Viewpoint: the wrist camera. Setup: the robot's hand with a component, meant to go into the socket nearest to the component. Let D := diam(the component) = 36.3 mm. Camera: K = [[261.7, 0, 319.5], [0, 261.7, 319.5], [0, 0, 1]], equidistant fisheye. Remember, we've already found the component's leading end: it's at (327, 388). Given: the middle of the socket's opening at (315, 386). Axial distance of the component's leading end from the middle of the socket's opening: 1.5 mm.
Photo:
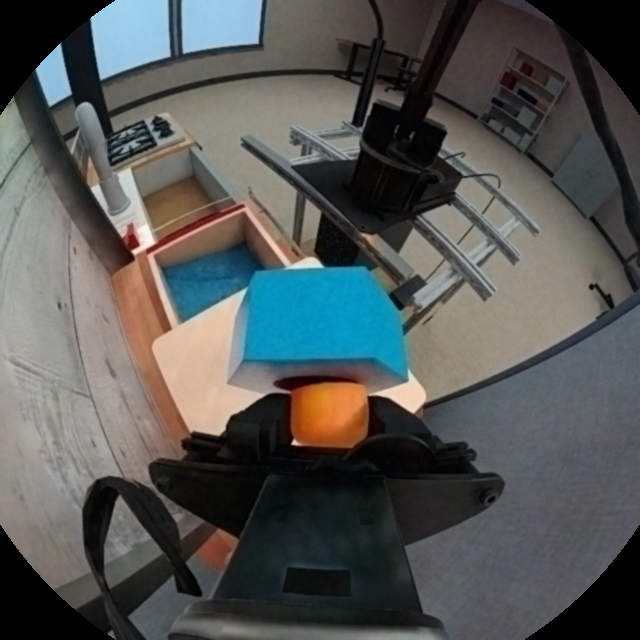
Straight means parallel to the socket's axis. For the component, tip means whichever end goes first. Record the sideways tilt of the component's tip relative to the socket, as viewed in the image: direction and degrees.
Left, 3°

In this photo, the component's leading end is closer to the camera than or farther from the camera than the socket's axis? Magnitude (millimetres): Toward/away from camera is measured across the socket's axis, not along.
Can't tell exactly from this view: probably between 4.0 mm closer and 6.0 mm farther. A closer look or another angle would help.

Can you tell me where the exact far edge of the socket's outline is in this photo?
(316, 393)

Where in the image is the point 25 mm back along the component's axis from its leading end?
(331, 440)

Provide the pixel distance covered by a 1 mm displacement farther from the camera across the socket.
0.4

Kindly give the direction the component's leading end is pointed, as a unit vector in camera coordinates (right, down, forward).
[-0.06, -0.89, 0.44]

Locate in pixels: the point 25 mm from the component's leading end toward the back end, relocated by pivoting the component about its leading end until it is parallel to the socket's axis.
(328, 440)

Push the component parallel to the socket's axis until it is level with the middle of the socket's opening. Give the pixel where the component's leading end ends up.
(327, 384)

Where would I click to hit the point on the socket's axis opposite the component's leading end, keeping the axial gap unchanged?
(315, 389)

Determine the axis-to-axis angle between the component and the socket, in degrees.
3 deg
